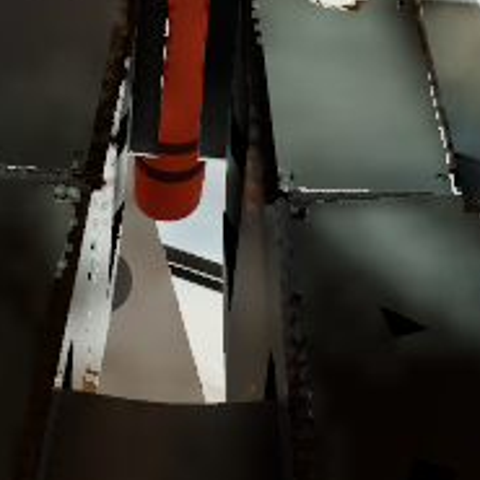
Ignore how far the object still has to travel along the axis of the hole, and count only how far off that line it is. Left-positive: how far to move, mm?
8.1 mm

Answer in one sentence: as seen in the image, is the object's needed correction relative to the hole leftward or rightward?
Its needed correction is leftward.

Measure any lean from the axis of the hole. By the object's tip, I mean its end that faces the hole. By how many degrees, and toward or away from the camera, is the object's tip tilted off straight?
6 degrees, toward the camera.

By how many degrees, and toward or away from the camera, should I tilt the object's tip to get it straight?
6 degrees, away from the camera.
